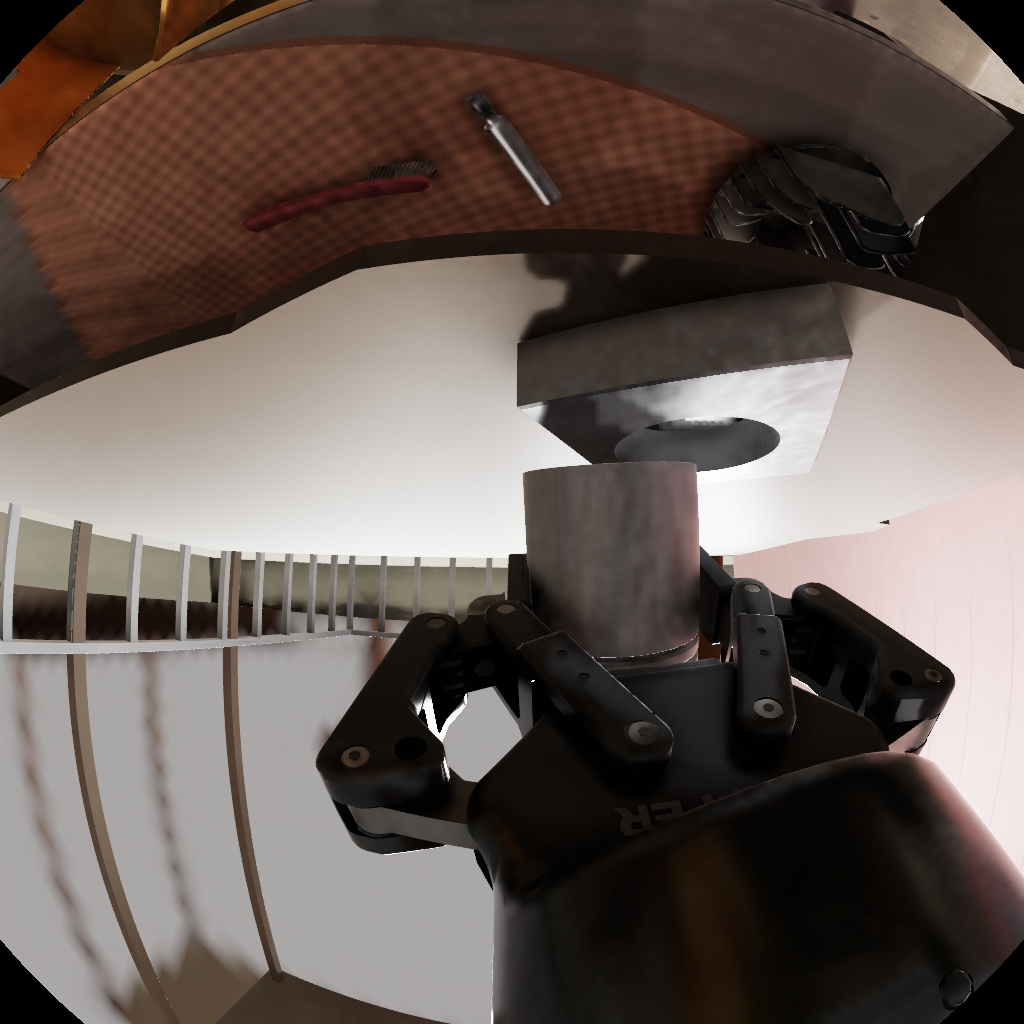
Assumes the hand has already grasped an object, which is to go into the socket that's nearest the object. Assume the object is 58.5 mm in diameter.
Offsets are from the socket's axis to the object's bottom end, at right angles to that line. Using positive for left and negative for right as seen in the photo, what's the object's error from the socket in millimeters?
+31 mm
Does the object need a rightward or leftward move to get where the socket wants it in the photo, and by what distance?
Rightward, 31 mm
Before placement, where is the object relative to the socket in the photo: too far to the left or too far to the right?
It's too far to the left.
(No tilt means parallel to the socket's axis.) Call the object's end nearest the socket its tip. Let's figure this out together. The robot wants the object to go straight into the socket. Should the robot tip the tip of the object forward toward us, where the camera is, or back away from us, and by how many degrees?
Back away from us, 13 degrees.
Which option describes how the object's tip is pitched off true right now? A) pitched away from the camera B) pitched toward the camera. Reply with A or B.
B
